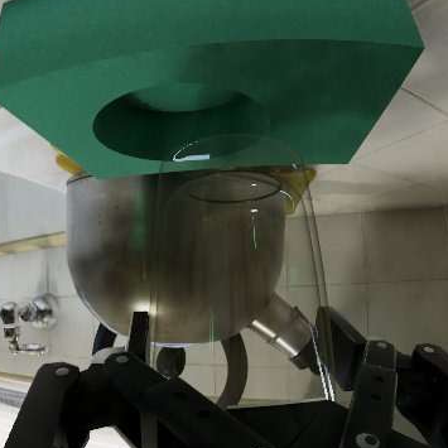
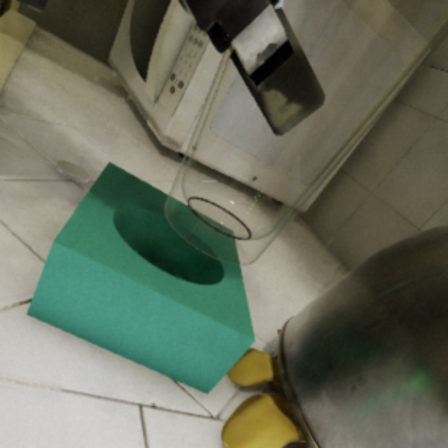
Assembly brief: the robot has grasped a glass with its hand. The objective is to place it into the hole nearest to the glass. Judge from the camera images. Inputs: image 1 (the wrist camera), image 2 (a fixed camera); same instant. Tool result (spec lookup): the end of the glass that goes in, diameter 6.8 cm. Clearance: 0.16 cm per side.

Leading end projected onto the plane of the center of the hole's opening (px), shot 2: (201, 247)
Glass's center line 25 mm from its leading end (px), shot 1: (234, 215)
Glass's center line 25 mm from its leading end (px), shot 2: (231, 198)
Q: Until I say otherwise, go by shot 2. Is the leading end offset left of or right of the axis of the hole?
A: Right
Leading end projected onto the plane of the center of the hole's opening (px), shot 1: (229, 146)
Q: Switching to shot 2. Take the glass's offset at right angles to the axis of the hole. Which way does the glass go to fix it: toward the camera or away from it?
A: Toward the camera, 22 mm.
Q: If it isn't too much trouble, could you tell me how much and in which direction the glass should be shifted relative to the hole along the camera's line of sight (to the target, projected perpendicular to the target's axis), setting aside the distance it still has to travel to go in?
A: 22 mm toward the camera
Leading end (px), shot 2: (208, 236)
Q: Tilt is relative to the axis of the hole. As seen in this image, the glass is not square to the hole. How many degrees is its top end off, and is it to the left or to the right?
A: 2 degrees, to the left
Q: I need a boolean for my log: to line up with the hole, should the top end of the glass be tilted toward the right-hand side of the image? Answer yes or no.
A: yes
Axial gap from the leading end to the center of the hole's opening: 8 mm
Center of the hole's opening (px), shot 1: (181, 130)
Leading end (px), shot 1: (230, 162)
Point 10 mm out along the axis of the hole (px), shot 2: (179, 228)
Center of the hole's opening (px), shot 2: (170, 243)
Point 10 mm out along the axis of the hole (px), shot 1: (182, 152)
